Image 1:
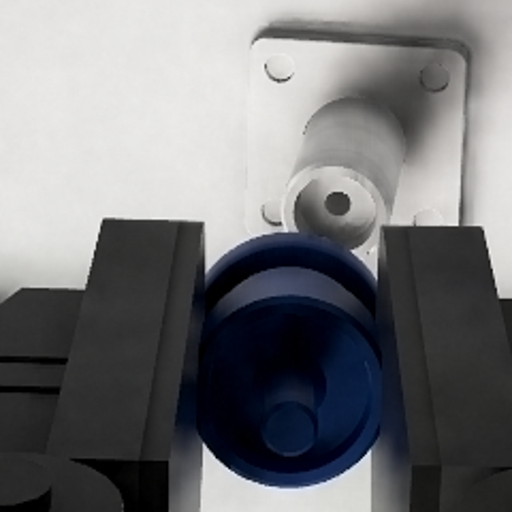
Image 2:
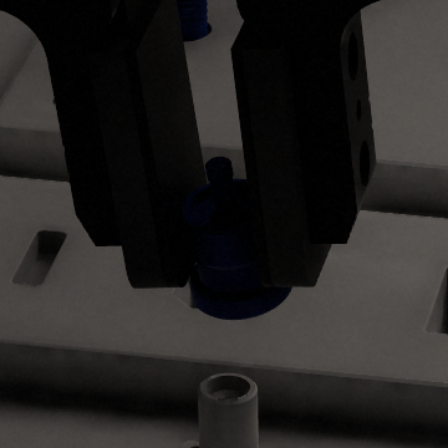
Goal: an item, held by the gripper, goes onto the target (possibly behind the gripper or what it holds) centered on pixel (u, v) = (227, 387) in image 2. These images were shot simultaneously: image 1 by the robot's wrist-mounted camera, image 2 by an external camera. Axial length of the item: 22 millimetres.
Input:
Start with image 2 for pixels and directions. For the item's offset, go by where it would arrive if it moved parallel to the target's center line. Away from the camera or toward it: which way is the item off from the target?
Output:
away
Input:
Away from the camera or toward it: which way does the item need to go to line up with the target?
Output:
toward
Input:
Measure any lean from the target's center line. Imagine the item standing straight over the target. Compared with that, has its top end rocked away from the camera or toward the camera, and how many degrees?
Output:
Toward the camera, 6 degrees.
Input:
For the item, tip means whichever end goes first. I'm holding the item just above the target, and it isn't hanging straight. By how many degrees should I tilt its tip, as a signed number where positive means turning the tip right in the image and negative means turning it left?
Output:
-8°
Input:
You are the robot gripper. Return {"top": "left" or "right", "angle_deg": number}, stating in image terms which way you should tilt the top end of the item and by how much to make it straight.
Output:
{"top": "right", "angle_deg": 8}
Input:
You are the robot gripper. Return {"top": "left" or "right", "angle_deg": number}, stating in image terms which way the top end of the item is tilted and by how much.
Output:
{"top": "left", "angle_deg": 8}
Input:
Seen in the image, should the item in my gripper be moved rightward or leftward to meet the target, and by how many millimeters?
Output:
Leftward, 2.3 mm
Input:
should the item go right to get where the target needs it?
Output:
no
